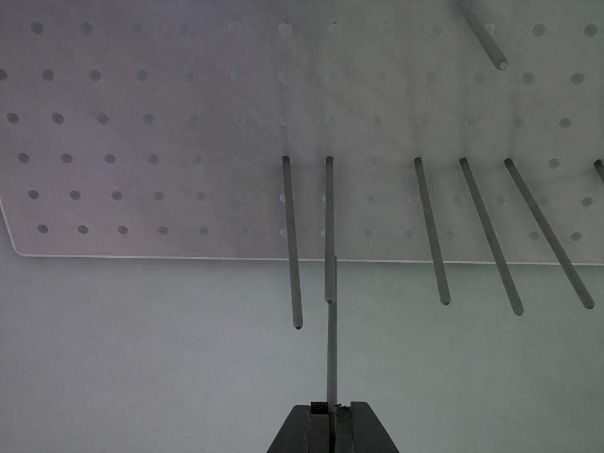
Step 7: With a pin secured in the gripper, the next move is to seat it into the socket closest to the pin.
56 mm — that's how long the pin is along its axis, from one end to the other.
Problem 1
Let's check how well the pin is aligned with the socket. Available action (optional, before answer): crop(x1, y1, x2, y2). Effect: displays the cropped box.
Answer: crop(260, 190, 460, 390)
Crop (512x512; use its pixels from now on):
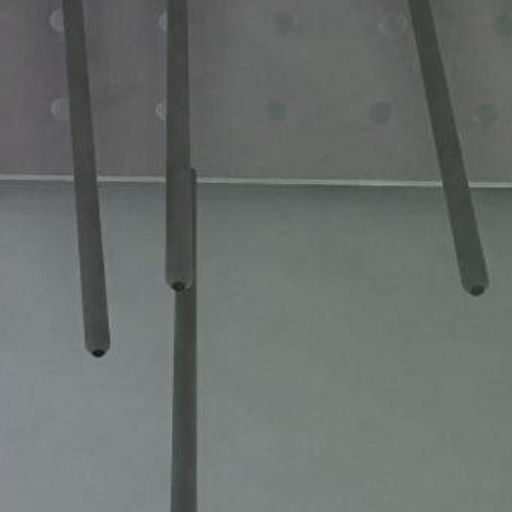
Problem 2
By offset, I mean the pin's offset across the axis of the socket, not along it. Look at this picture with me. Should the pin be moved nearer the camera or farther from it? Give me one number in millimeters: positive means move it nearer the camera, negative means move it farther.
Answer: -2 mm
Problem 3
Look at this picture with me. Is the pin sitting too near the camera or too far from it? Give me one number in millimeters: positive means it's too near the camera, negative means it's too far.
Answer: +2 mm
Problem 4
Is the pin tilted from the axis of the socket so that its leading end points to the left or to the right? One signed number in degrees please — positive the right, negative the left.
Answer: 0.7
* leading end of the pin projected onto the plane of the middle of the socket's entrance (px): (186, 89)
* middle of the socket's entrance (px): (169, 110)
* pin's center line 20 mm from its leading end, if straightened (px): (189, 329)
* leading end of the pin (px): (187, 170)
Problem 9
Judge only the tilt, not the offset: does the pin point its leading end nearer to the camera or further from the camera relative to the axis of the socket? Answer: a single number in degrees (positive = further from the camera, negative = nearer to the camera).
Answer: 6.3
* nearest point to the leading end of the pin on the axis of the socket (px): (169, 192)
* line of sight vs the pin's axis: 30.7°
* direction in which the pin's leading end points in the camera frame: [0.05, -0.47, 0.88]
